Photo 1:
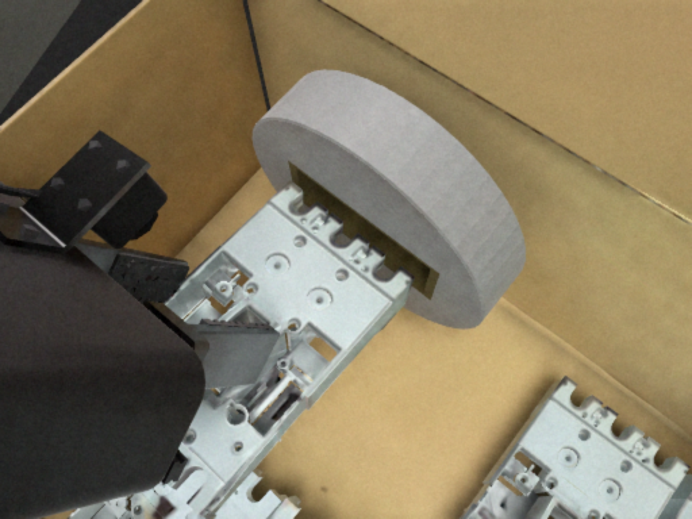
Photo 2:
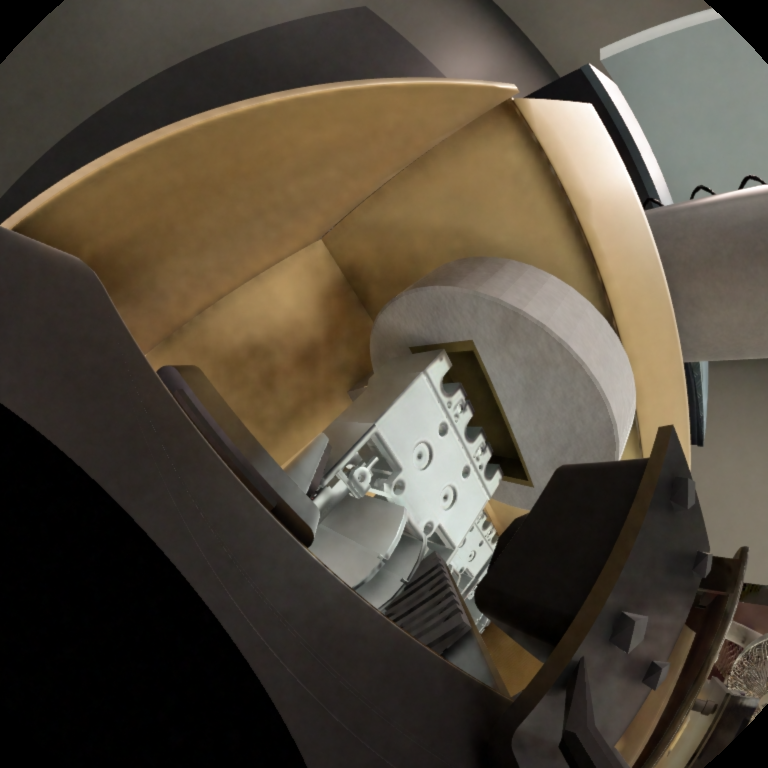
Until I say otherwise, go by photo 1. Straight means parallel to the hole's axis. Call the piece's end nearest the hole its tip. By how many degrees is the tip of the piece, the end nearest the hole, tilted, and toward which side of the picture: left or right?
2° to the right
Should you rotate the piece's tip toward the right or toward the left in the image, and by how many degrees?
Toward the left, 2°
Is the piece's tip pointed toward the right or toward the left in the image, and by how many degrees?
Toward the right, 2°
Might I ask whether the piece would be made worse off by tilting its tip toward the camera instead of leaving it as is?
No
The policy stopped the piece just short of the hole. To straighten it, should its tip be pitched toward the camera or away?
Its tip should be pitched toward the camera.
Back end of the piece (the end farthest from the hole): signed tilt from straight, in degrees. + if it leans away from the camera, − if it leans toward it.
-6°
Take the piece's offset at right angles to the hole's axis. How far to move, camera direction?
11.9 mm toward the camera.
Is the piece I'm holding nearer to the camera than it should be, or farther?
It's farther than it should be.
